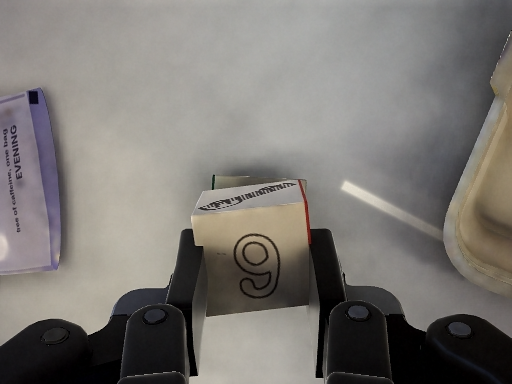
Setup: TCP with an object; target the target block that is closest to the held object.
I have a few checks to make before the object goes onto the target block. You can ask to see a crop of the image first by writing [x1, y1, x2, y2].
[150, 90, 360, 300]
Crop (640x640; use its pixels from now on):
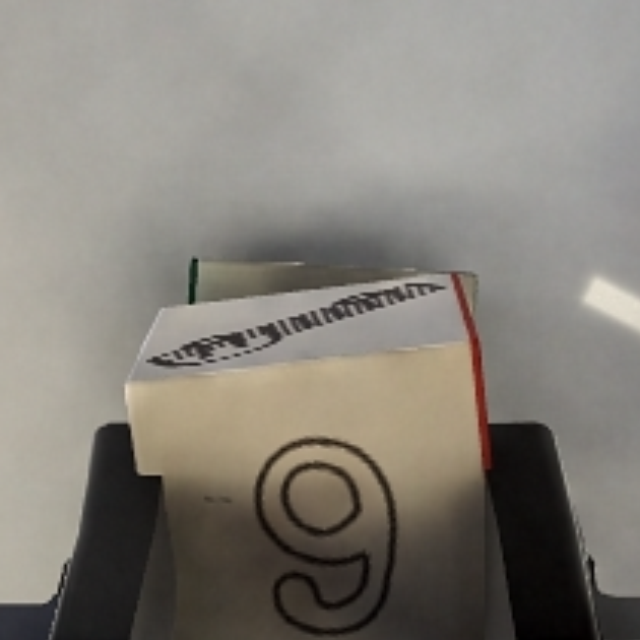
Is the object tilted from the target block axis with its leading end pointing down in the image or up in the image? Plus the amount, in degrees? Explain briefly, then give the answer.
Leading end at (324, 425)
20 mm back along its center line: (323, 485)
If it were straight, that would be at (318, 443)
The difference has a component of 42.2 px down in the image
At about 10.86 px/mm, that's 42.2 / 10.86 = 3.9 mm
Its rear end leans asin(3.9 / 20) = 11° that way, so its leading end points up in the image
Answer: up, 11 deg
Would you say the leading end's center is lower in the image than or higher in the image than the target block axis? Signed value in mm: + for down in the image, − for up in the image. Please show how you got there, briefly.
Leading end at (324, 425), target block at (325, 401)
Gap along the axis ≈ 9.0 mm
Pushed straight on, it lands at (326, 418)
Its miss has a component of 16.7 px down in the image
Scale that way ≈ 9.19 px/mm
Offset = 16.7 / 9.19 = 1.8 mm
Answer: 1.8
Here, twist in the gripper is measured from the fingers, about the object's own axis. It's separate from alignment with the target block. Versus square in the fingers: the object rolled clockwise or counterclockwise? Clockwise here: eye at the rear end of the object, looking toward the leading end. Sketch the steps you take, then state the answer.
Across its leading end, its midline runs from (176, 442) to (472, 407)
Square in the fingers, that would run from (175, 426) to (473, 424)
So it's rolled about 7° counterclockwise
Answer: counterclockwise
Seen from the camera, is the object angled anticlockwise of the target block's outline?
Yes
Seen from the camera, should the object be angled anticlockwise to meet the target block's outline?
No
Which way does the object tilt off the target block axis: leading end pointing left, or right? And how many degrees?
left, 1 deg
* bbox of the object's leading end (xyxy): [156, 271, 486, 573]
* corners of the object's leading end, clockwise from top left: (156, 307), (457, 271), (486, 539), (195, 573)
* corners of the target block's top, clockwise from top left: (189, 255), (479, 272), (462, 548), (172, 529)
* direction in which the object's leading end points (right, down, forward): [0.00, -0.21, 0.98]
